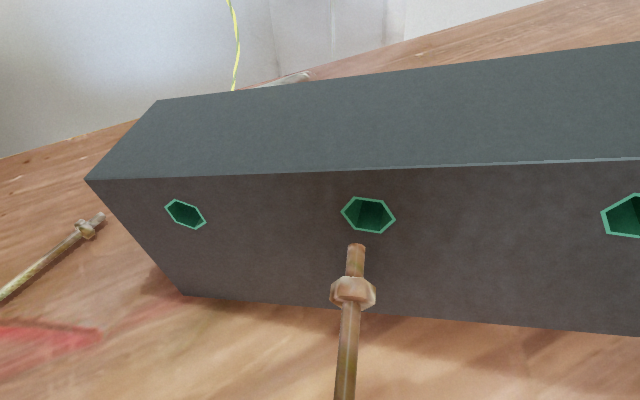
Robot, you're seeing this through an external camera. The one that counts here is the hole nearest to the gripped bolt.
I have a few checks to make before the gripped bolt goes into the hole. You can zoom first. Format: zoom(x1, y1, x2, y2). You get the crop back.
zoom(180, 60, 520, 400)
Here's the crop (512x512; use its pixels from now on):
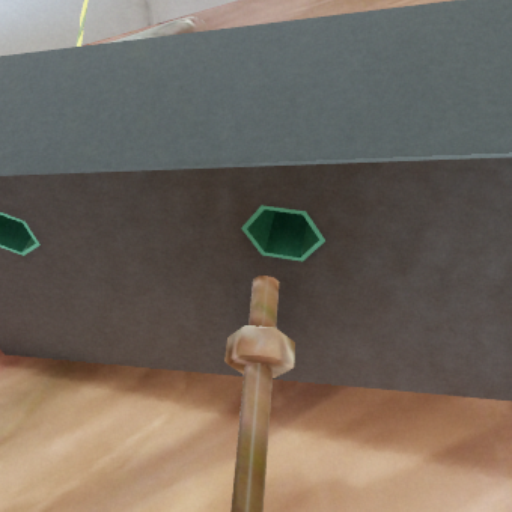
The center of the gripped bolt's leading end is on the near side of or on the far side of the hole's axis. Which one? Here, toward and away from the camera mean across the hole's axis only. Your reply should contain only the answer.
near side
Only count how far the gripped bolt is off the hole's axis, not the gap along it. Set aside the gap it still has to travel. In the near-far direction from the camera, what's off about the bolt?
It's too near the camera.
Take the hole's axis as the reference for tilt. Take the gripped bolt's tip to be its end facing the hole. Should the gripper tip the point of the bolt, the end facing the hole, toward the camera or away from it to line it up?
Away from it
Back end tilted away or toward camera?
away
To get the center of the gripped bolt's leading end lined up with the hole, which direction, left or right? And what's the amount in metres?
0.0009 m right
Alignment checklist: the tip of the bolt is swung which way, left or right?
left
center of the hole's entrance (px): (282, 234)
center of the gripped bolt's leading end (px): (265, 282)
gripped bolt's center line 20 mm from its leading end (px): (256, 400)
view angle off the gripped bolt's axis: 62°
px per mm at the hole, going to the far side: 3.5
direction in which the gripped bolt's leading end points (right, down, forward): [0.12, -0.83, 0.55]
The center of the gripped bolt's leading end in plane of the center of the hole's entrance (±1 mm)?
no
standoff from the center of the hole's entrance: 0.0155 m
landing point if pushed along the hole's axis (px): (282, 216)
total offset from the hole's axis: 0.0049 m
